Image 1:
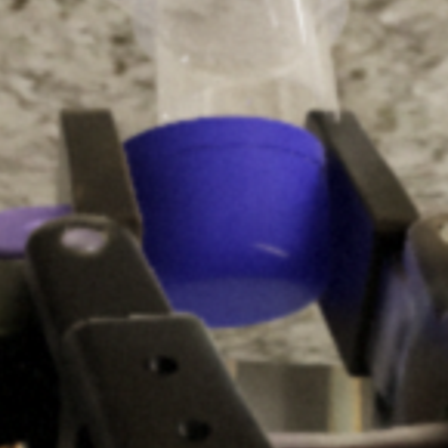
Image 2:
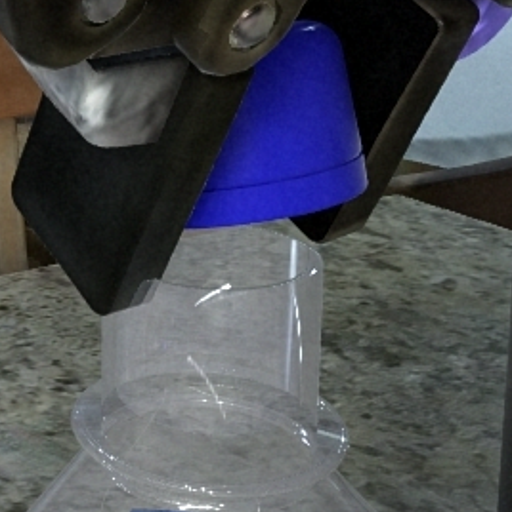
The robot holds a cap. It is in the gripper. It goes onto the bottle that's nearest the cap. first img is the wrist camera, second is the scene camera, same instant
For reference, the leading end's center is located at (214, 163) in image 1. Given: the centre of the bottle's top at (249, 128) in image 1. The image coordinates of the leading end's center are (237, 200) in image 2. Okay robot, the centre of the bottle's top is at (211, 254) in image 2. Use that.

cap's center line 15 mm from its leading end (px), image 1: (220, 268)
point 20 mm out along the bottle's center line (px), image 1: (258, 253)
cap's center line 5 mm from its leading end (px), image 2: (230, 158)
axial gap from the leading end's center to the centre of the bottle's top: 0.54 cm
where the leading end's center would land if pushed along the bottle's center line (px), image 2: (236, 243)
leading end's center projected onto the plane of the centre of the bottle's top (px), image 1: (212, 131)

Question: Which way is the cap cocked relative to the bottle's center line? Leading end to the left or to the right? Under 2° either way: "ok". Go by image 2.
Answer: right

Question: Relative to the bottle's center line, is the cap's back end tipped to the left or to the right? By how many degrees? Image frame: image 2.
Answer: left, 10°

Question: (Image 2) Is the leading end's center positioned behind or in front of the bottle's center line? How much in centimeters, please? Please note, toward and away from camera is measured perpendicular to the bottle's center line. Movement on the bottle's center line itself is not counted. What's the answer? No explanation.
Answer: behind, 0.42 cm

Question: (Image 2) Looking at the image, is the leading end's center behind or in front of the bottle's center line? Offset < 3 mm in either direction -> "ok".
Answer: behind

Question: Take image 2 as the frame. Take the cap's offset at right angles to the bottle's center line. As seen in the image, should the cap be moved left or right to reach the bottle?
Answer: Left

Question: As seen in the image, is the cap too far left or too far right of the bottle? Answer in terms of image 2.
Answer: Too far right

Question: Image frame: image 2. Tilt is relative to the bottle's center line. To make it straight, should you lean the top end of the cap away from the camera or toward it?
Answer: toward

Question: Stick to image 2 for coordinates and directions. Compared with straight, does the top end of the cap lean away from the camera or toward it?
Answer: away

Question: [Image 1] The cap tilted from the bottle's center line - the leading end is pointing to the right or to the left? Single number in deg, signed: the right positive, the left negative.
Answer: -1
